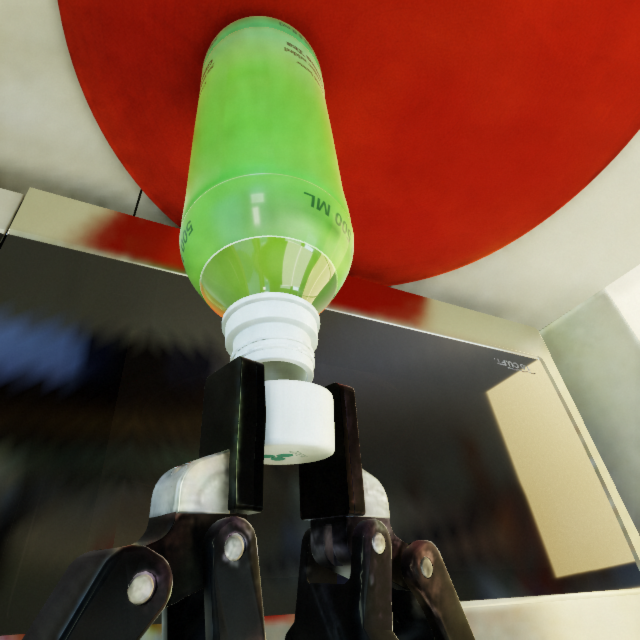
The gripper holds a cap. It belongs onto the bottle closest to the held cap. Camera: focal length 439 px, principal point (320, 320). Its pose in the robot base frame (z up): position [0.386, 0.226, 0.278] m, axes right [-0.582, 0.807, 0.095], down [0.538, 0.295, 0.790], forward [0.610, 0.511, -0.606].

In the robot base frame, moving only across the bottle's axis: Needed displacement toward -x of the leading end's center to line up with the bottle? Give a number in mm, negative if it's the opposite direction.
-1.5

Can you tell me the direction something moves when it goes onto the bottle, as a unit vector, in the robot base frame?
[0.00, 0.00, -1.00]

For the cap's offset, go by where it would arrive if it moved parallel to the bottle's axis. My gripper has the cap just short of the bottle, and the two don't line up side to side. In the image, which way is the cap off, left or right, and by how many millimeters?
Right, 2.6 mm

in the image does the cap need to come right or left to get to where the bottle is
left

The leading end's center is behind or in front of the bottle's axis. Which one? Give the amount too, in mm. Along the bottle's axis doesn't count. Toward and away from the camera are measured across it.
0.2 mm in front

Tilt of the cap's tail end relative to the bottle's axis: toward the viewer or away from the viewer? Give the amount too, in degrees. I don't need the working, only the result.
9.3° away

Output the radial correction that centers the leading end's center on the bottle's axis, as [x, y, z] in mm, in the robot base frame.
[1.5, -2.1, 0.0]

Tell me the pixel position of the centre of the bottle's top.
(273, 379)

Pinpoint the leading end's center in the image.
(282, 396)

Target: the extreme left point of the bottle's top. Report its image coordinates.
(231, 381)

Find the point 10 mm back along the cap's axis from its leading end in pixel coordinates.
(282, 429)

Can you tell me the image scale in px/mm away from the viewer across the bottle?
1.6

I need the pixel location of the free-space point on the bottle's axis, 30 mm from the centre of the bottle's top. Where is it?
(276, 478)

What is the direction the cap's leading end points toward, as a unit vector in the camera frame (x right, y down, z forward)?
[-0.03, -0.88, 0.47]

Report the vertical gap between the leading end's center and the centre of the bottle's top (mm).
5.9

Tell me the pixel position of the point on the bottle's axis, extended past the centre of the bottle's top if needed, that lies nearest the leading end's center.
(273, 396)

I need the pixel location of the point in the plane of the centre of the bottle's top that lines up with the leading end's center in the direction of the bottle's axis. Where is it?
(281, 378)

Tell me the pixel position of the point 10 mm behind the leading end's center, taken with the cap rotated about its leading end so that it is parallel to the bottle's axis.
(284, 427)
